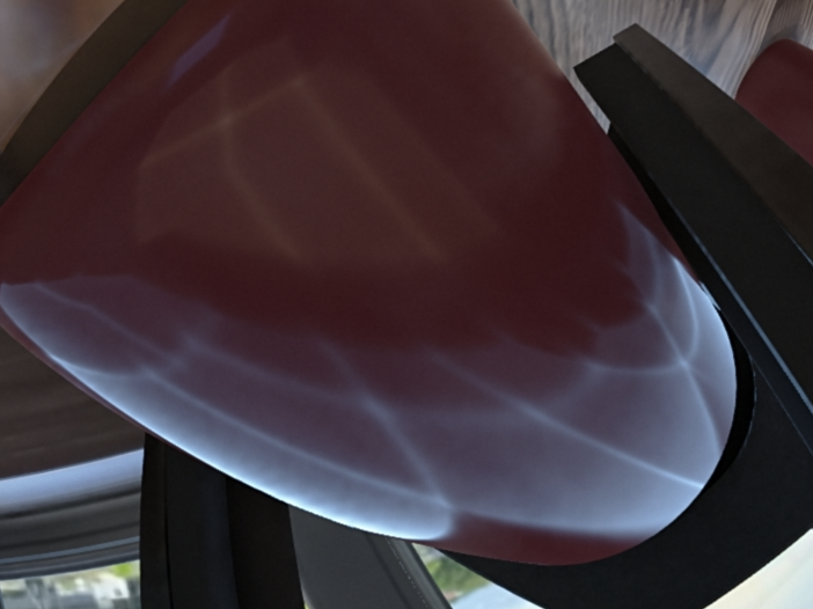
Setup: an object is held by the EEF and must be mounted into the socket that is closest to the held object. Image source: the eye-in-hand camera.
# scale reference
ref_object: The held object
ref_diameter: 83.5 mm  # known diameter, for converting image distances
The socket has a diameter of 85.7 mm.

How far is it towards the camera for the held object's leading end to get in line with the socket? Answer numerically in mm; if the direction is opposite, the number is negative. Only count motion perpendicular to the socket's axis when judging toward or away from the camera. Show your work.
Leading end at [554, 391], socket at [602, 396]
Gap along the axis ≈ 30.2 mm
Pushed straight in, it lands at [590, 394]
Its miss has a component of 12.4 px further from the camera
Scale that way ≈ 3.38 px/mm
Offset = 12.4 / 3.38 = 3.7 mm
So: 3.7
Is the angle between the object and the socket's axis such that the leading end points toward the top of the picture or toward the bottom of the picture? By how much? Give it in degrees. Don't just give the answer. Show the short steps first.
Leading end at [554, 391]
50 mm back along its center line: [442, 312]
If it were straight, that would be at [443, 378]
The difference has a component of 66.5 px toward the top of the picture
At about 6.15 px/mm, that's 66.5 / 6.15 = 10.8 mm
Its tail end leans asin(10.8 / 50) = 12° that way, so its leading end points toward the bottom of the picture
So: Down, 12°
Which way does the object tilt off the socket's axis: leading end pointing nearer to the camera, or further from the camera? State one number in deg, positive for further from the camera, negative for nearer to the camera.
-3
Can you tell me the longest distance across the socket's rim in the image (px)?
291 px
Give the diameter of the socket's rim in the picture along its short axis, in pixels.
279 px
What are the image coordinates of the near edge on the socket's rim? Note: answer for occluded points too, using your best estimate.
[756, 396]
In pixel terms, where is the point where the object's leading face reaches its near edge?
[736, 393]
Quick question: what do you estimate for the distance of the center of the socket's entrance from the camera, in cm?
15.8 cm
